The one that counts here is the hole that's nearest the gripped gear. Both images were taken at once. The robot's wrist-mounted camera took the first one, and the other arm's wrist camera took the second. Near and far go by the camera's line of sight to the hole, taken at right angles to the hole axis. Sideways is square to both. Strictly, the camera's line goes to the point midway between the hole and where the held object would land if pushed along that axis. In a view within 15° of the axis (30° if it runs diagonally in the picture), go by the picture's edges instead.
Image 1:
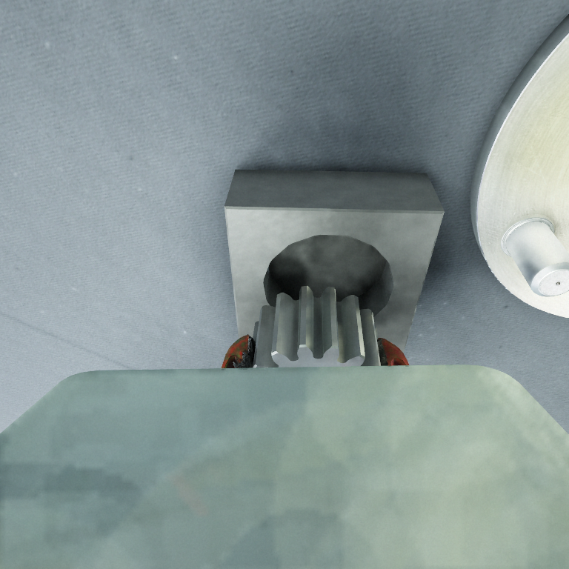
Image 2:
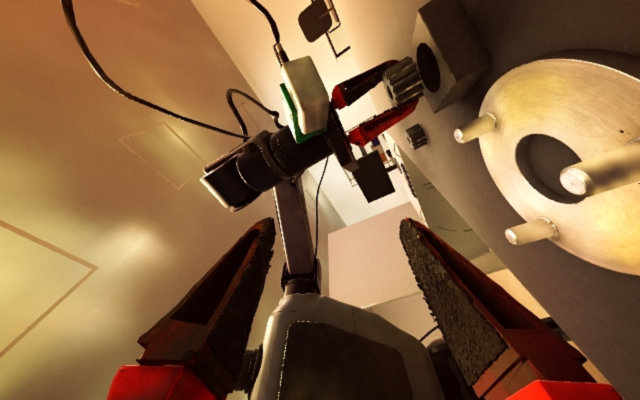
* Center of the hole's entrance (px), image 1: (327,288)
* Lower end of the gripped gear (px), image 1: (315,329)
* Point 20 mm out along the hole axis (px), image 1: (329,330)
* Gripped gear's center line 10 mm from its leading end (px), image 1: (315,351)
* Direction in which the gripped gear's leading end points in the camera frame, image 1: [0.05, -0.66, 0.75]
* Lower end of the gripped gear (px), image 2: (414,78)
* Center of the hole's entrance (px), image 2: (427,69)
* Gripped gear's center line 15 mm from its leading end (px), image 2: (399,86)
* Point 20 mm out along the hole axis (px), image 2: (406,82)
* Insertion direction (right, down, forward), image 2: [0.86, -0.41, -0.31]
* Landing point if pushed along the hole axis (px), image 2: (423,73)
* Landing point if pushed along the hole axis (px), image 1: (314,312)
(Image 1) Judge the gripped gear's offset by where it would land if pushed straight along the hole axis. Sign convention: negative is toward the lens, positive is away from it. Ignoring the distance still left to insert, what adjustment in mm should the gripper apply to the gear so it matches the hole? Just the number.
-11.8
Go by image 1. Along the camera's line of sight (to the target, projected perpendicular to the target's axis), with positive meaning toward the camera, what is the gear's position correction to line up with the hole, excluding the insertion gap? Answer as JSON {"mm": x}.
{"mm": 11.8}
